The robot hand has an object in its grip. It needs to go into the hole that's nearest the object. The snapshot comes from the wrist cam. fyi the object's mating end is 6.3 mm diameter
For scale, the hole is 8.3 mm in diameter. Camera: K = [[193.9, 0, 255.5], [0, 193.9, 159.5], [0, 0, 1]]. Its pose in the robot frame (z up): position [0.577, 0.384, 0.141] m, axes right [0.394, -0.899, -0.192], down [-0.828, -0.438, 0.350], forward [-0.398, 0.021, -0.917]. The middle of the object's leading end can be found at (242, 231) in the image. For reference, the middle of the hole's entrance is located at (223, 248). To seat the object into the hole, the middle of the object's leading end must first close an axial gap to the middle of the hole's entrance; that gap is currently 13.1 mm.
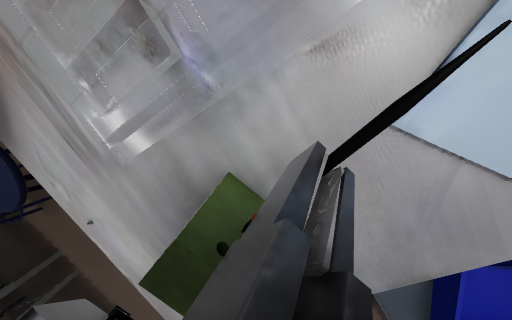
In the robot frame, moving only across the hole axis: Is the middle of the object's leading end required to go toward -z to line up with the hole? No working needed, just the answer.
No
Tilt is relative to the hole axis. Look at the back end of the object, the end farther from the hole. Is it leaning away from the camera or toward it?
Toward it
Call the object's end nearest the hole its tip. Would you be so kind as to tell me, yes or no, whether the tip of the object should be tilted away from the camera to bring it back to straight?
No
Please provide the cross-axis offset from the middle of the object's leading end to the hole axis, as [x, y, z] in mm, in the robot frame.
[0.4, 1.7, 4.3]
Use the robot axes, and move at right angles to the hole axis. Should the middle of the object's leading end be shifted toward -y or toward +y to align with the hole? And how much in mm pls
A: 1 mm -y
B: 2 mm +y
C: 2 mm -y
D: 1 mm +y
B
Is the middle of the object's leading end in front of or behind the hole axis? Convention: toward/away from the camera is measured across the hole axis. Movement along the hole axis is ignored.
Behind
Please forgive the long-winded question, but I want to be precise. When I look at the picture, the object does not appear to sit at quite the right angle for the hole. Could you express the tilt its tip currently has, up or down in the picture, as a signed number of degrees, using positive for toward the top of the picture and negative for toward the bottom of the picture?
+4°
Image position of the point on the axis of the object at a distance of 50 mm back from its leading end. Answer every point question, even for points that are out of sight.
(312, 176)
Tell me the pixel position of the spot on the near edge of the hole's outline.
(218, 253)
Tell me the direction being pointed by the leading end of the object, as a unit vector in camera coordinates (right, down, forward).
[-0.60, 0.63, 0.50]
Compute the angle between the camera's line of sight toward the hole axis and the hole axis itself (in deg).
43 degrees
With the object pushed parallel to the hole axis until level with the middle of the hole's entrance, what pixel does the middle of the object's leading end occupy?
(228, 244)
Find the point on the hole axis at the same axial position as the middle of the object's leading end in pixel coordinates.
(237, 235)
